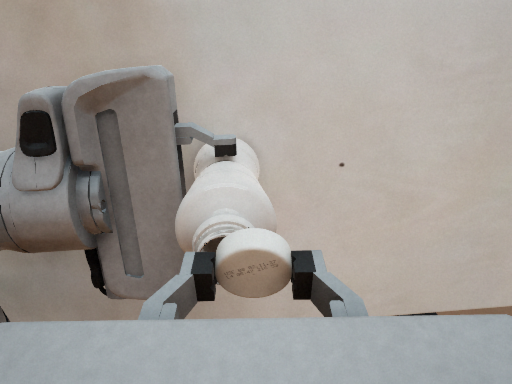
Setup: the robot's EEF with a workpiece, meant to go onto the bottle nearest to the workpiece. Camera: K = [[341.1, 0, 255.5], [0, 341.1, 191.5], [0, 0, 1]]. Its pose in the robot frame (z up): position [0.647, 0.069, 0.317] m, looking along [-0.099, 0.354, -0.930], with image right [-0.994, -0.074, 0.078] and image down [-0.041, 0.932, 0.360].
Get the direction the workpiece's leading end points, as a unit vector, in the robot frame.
[-0.05, -0.26, -0.96]
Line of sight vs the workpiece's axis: 46.5 deg
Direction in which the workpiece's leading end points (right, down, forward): [-0.01, -0.59, 0.81]
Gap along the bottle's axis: 9.9 mm
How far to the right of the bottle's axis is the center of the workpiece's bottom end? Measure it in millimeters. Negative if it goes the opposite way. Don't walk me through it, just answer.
14.6
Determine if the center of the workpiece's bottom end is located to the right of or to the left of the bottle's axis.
Right
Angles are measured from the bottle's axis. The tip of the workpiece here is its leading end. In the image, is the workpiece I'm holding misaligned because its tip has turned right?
Yes
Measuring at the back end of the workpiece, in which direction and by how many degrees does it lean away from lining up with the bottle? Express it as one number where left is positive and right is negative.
+4.5°
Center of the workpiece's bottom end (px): (253, 255)
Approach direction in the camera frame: [-0.08, -0.36, 0.93]
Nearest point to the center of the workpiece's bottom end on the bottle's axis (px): (226, 271)
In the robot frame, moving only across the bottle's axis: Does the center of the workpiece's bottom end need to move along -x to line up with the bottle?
No
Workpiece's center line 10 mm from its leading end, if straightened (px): (255, 266)
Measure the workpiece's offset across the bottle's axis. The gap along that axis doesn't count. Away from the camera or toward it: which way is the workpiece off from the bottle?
toward
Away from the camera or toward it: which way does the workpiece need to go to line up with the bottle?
away
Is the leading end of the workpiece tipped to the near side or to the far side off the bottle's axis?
Near side
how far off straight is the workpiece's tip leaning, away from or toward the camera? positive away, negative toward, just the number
-14.7°
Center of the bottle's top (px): (226, 261)
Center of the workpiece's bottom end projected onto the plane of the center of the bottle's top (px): (252, 245)
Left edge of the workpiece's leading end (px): (216, 255)
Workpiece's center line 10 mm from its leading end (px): (253, 270)
